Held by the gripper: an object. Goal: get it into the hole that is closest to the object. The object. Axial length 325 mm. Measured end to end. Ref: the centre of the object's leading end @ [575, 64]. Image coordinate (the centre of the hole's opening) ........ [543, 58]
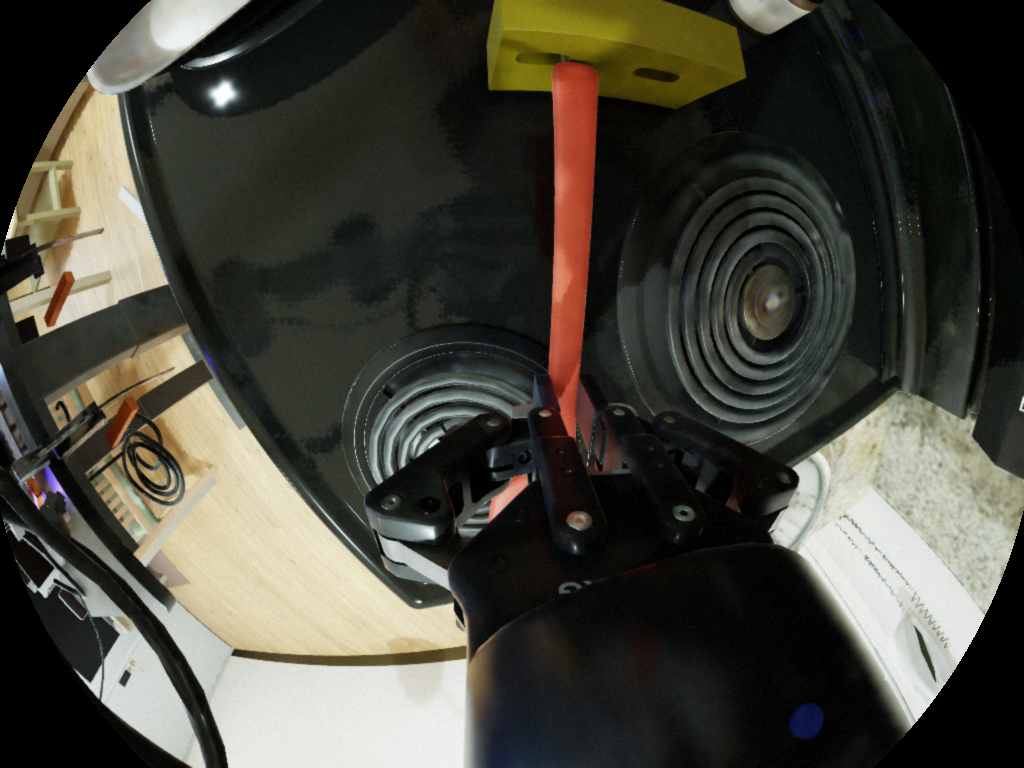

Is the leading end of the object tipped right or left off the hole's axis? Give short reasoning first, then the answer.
Leading end at [575, 64]
50 mm back along its center line: [574, 167]
If it were straight, that would be at [583, 167]
The difference has a component of 8.5 px left
At about 2.4 px/mm, that's 8.5 / 2.4 = 3.5 mm
Its back end leans asin(3.5 / 50) = 4° that way, so its leading end points right
Final answer: Right
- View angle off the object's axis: 63 deg
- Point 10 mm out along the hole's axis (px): [544, 77]
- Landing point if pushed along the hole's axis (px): [574, 57]
